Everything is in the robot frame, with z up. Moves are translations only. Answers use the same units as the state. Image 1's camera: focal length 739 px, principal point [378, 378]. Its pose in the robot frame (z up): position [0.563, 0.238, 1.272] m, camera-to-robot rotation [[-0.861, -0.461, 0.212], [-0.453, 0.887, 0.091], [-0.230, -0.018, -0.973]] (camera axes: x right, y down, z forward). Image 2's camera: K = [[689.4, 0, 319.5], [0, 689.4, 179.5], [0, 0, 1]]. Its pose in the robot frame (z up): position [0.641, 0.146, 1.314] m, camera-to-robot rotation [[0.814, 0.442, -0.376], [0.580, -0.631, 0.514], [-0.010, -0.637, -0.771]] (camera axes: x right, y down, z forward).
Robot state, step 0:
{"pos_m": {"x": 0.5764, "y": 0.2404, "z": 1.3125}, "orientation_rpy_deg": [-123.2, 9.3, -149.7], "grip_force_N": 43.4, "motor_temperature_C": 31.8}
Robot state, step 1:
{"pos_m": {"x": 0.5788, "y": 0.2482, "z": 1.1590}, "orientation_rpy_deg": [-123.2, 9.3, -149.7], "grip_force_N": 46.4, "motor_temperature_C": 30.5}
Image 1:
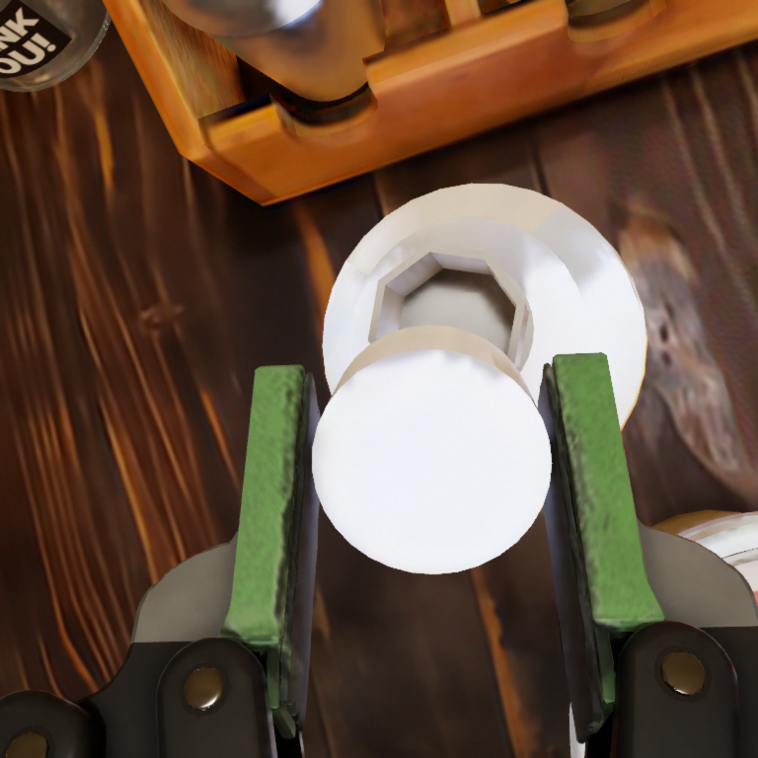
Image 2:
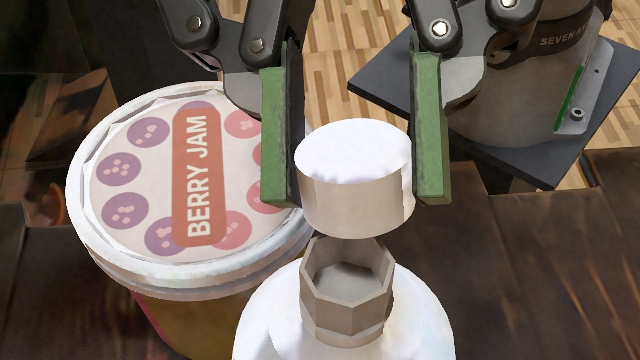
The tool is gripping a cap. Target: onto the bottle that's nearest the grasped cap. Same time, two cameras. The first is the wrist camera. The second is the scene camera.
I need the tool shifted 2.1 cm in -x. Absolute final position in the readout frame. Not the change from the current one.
{"x": 0.5578, "y": 0.2482, "z": 1.1590}
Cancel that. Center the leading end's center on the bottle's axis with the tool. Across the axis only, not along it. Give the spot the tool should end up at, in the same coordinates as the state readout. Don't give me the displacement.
{"x": 0.5857, "y": 0.2323, "z": 1.1590}
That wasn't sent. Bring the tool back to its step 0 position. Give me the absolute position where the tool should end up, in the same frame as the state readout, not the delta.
{"x": 0.5764, "y": 0.2404, "z": 1.3125}
